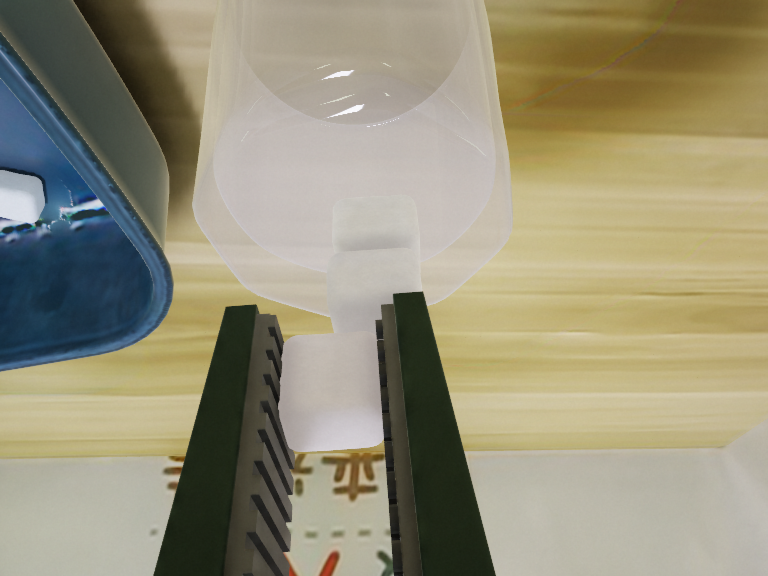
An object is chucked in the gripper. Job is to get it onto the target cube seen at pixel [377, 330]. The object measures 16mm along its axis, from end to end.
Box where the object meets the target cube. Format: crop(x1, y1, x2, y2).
crop(180, 170, 500, 490)
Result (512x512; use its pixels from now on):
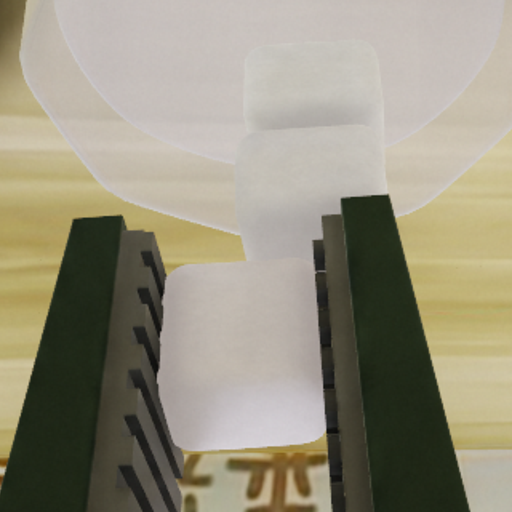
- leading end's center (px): [245, 286]
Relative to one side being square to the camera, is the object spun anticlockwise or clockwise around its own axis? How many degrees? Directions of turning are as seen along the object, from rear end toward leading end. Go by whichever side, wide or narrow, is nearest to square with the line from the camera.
4° anticlockwise
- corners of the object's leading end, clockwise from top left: [164, 255], [317, 247], [318, 313], [179, 321]
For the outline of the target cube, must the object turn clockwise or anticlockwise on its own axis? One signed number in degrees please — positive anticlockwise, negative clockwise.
+3
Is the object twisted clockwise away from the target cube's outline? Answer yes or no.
Yes
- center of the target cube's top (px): [316, 256]
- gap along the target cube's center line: 2 mm
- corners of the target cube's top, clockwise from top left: [238, 220], [385, 210], [384, 288], [255, 297]
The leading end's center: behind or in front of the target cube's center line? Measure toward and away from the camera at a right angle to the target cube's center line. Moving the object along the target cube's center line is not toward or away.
behind
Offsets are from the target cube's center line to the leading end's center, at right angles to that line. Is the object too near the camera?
No
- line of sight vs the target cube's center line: 56°
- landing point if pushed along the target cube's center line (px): [245, 266]
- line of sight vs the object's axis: 55°
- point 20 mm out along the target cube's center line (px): [325, 435]
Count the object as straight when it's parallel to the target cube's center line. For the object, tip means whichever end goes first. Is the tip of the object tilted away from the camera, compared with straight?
Yes
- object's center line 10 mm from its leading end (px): [246, 369]
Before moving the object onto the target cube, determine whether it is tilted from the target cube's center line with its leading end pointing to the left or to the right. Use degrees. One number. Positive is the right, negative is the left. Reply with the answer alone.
-1
